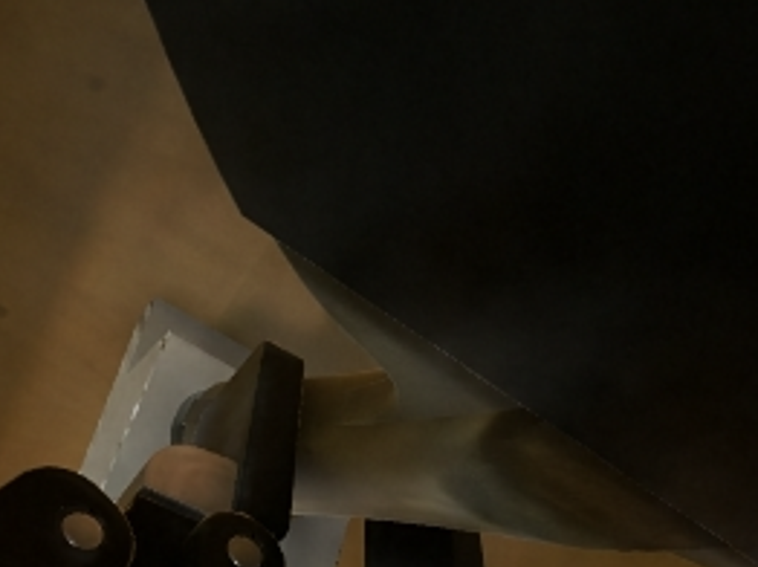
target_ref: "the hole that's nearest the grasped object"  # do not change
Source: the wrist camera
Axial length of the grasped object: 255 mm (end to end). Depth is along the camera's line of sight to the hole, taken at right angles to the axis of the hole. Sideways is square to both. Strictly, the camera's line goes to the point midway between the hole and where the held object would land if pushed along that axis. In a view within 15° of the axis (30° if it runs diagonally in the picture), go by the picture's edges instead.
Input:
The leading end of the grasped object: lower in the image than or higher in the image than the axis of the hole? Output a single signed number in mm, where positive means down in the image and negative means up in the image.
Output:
0
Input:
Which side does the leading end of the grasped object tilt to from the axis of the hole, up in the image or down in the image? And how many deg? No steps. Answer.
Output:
12° up
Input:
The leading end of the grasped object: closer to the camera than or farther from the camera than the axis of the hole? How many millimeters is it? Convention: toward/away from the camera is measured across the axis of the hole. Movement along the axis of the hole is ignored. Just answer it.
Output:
0 mm
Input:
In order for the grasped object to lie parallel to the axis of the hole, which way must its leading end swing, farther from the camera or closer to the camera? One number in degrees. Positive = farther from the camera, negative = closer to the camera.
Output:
-14
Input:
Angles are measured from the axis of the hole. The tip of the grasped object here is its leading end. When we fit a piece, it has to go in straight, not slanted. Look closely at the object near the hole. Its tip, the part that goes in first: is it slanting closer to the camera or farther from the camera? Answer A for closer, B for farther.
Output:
B
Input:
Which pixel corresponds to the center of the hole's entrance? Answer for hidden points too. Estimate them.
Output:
[247, 454]
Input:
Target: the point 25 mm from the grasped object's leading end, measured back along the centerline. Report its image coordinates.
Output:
[313, 448]
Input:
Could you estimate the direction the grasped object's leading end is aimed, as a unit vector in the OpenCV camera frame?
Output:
[-0.49, -0.01, 0.87]
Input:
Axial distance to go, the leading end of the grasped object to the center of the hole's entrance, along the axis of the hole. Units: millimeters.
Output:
5 mm
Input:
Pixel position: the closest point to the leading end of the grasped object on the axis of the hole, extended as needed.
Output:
[257, 448]
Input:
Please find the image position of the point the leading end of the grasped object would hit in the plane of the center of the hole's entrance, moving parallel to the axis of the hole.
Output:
[248, 455]
